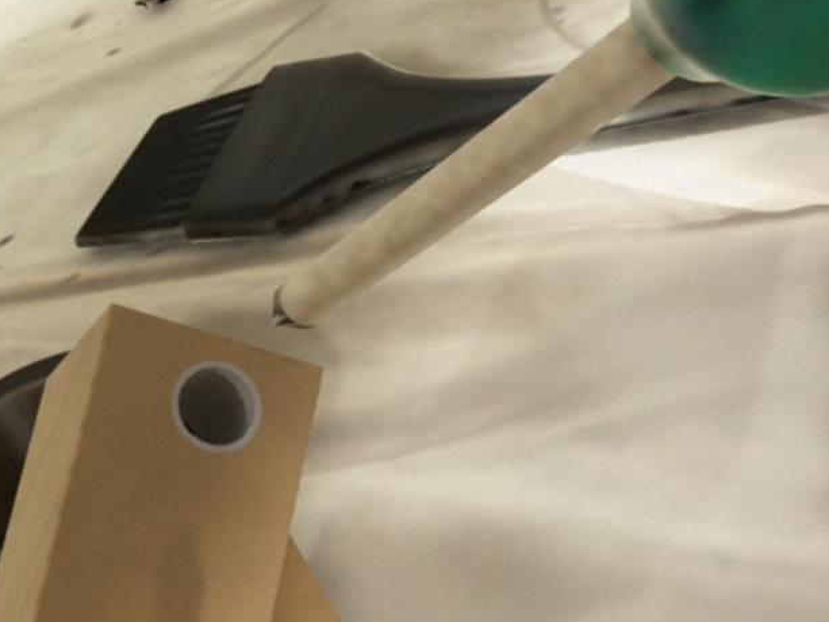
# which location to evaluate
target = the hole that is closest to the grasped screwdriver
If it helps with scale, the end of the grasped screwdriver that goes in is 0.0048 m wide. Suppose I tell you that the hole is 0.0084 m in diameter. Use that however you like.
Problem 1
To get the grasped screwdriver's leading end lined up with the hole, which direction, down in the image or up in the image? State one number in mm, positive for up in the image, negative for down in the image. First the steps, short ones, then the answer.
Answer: Leading end at (278, 319), hole at (216, 406)
Gap along the axis ≈ 22.7 mm
Pushed straight in, it lands at (212, 375)
Its miss has a component of 31.1 px up in the image
Scale that way ≈ 9.25 px/mm
Offset = 31.1 / 9.25 = 3.4 mm
Answer: -3.4

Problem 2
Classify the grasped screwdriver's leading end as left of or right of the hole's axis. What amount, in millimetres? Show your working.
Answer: Leading end at (278, 319), hole at (216, 406)
Gap along the axis ≈ 22.7 mm
Pushed straight in, it lands at (212, 375)
Its miss has a component of 3.2 px left
Scale that way ≈ 9.17 px/mm
Offset = 3.2 / 9.17 = 0.3 mm
Answer: left, 0.3 mm

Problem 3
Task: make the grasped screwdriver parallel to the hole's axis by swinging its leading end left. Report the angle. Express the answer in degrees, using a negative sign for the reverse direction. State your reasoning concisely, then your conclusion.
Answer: Leading end at (278, 319)
50 mm back along its center line: (525, 142)
If it were straight, that would be at (493, 139)
The difference has a component of 32.4 px right
At about 13.25 px/mm, that's 32.4 / 13.25 = 2.4 mm
Its back end leans asin(2.4 / 50) = 3° that way, so its leading end points left
Answer: -3

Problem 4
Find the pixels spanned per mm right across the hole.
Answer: 9.2

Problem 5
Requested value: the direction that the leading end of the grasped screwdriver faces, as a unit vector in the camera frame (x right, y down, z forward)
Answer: [-0.21, 0.28, 0.94]

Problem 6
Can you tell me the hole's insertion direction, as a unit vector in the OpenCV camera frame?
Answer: [-0.17, 0.28, 0.94]
